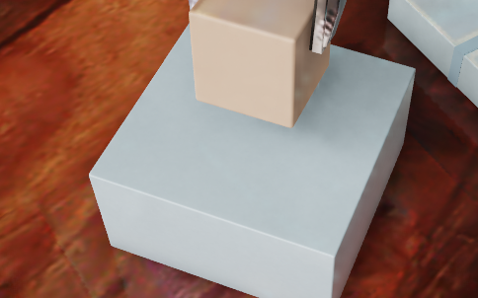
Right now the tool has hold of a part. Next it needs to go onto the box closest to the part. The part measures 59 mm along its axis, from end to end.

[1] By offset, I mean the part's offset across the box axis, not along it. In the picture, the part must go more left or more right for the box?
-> More left

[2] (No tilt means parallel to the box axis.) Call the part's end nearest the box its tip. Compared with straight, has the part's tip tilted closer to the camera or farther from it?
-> Closer to the camera.

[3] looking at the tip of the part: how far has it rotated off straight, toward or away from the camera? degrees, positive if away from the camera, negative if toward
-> -6°

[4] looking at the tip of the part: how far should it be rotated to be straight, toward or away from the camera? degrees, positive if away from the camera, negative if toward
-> +6°
